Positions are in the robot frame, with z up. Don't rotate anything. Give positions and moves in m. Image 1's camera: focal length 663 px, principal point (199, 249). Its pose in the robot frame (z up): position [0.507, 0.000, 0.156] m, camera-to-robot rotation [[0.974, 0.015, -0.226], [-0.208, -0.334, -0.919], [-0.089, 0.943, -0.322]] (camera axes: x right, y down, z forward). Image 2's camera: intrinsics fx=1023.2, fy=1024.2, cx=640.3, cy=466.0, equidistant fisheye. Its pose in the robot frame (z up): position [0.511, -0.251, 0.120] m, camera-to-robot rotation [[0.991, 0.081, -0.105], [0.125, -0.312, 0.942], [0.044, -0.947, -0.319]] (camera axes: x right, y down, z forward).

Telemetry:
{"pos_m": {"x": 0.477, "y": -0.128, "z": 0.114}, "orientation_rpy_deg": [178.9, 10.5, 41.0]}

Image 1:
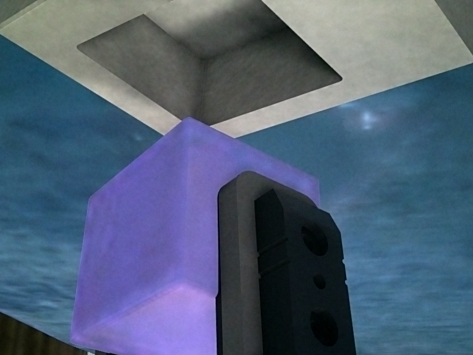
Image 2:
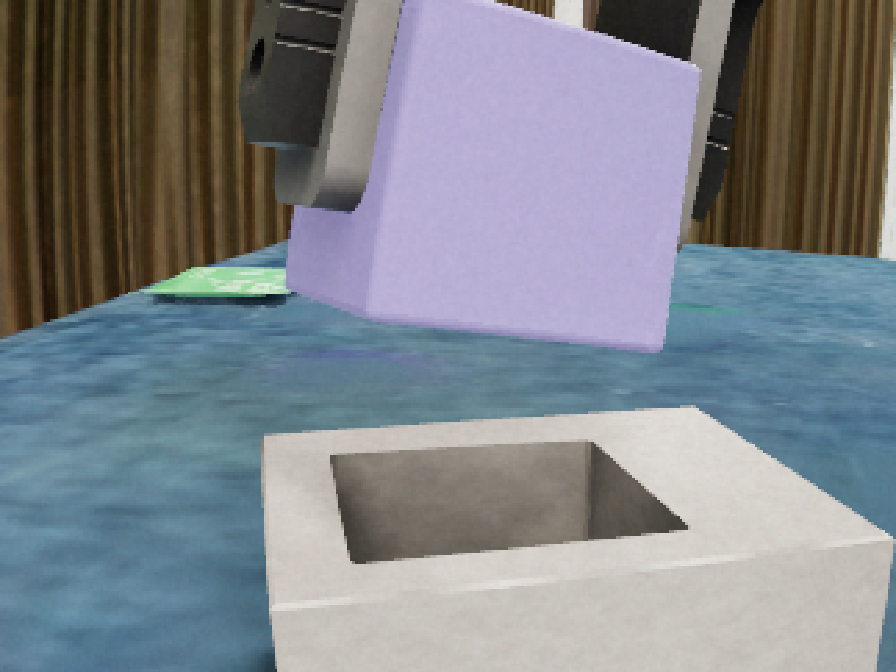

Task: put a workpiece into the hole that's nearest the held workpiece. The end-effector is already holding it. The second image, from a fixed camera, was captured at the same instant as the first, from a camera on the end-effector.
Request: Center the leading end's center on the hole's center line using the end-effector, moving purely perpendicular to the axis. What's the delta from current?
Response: {"x": 0.002, "y": 0.009, "z": 0.000}
